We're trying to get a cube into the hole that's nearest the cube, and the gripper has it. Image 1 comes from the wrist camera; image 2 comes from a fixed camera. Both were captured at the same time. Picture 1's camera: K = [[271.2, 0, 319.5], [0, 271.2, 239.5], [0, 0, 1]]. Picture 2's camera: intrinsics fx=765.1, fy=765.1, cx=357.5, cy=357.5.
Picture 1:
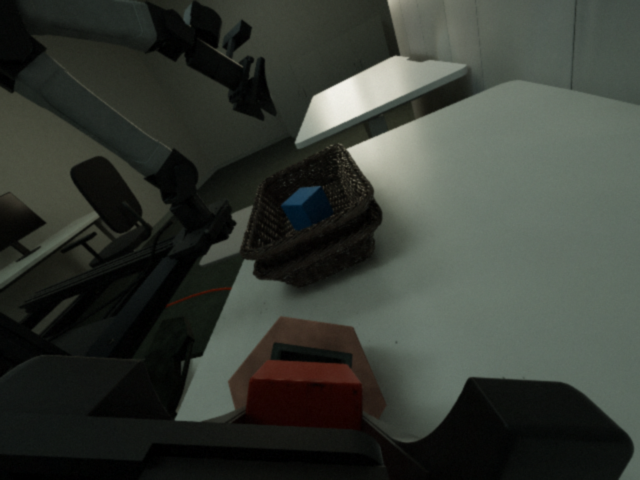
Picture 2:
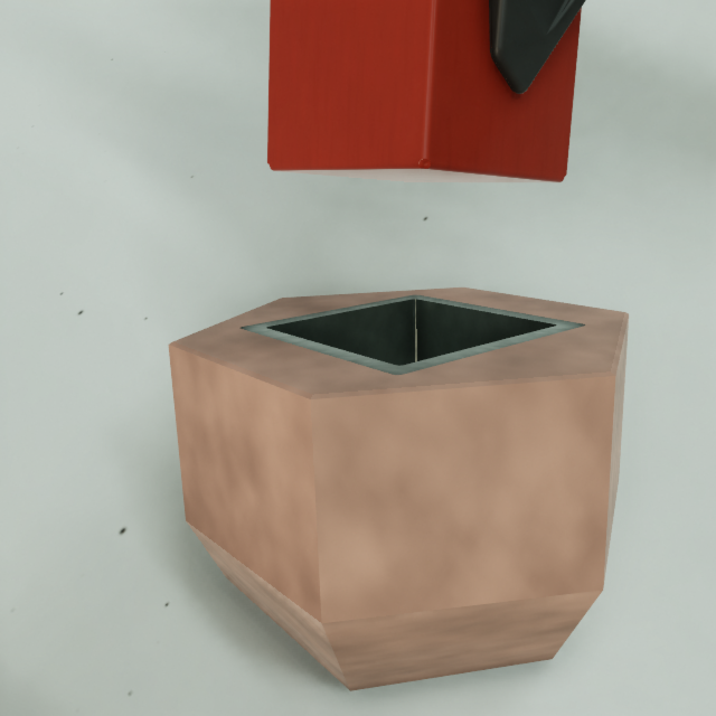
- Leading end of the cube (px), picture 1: [304, 407]
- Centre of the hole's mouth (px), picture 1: [306, 393]
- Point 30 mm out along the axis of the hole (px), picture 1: [306, 401]
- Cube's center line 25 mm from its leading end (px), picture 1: [303, 424]
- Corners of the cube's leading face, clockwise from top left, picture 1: [266, 359], [348, 363], [345, 460], [257, 456]
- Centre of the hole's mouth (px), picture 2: [408, 326]
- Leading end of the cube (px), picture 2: [416, 176]
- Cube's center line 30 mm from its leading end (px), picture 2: [423, 40]
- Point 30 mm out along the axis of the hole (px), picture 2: [406, 201]
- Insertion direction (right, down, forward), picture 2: [0.03, 0.97, 0.26]
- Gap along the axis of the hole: 35.5 mm
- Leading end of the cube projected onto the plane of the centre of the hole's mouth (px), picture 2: [417, 325]
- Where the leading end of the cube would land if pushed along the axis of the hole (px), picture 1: [305, 397]

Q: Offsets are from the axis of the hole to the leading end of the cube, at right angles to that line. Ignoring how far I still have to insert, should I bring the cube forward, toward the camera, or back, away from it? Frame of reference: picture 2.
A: I should bring it forward.

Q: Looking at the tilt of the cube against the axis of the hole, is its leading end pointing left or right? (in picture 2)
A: Left

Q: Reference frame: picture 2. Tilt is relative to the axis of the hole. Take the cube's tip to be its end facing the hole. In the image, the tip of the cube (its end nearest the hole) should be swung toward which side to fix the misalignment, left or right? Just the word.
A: right

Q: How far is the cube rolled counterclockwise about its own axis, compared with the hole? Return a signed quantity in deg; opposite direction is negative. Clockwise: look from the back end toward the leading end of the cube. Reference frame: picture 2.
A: 5

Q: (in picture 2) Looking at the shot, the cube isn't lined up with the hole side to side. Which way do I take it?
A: Left

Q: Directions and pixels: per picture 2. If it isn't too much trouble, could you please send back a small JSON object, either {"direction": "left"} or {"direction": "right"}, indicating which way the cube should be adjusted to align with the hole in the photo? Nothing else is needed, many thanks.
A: {"direction": "left"}

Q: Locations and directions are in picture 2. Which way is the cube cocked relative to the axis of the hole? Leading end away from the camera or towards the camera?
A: Towards

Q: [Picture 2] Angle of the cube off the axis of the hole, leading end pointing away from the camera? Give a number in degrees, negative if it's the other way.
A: -4
